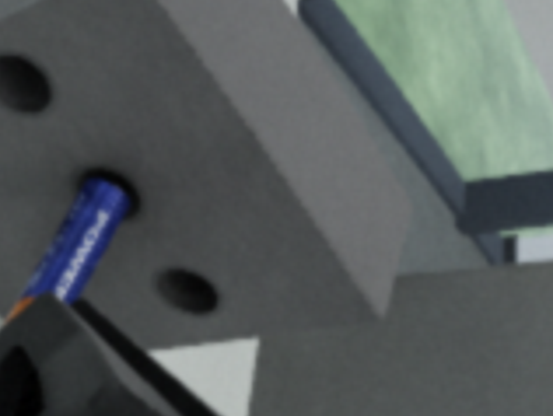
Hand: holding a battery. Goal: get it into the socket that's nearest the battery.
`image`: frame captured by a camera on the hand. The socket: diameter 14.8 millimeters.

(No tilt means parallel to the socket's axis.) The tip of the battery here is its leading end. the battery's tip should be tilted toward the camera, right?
no

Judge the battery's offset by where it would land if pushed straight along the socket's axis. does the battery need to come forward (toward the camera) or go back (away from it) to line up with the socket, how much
back, 5.5 mm

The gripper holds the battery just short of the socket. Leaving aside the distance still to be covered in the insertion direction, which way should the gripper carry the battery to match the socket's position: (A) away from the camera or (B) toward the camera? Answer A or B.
A
